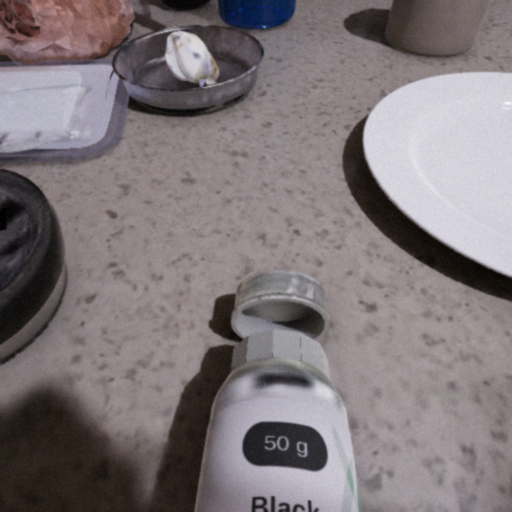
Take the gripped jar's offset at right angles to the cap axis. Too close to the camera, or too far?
Too close.
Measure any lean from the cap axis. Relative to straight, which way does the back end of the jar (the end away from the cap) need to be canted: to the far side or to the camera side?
Far side
